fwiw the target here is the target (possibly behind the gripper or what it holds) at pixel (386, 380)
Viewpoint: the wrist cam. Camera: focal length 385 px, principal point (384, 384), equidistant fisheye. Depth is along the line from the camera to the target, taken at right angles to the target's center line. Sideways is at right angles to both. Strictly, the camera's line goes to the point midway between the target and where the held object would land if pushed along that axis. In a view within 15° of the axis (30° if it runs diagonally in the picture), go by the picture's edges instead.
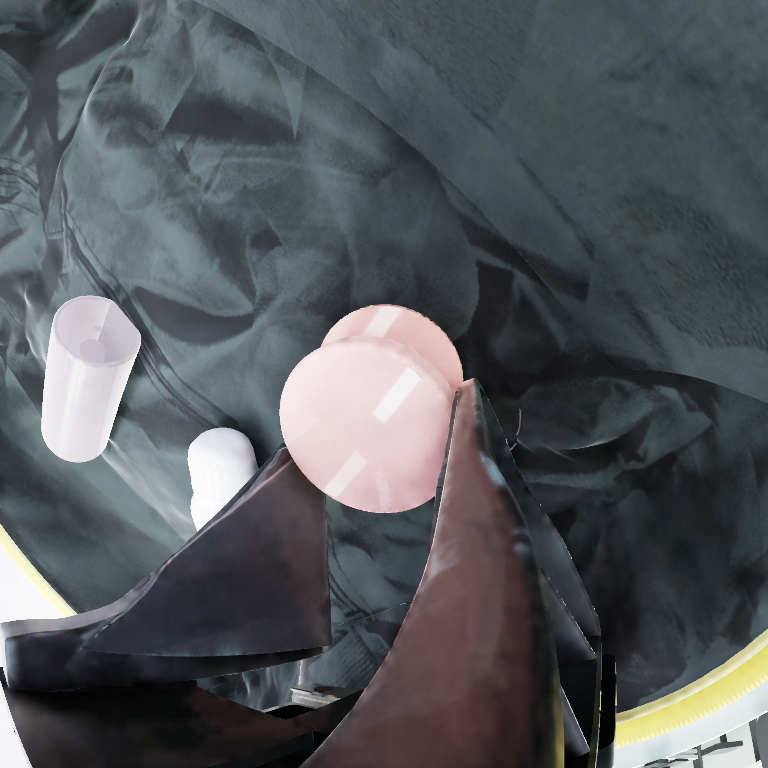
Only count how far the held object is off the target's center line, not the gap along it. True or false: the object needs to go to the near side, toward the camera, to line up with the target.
True

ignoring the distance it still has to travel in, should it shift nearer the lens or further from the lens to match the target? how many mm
nearer the lens, 1 mm

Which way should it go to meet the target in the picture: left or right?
Left

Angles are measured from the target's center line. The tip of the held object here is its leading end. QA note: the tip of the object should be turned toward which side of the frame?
Left
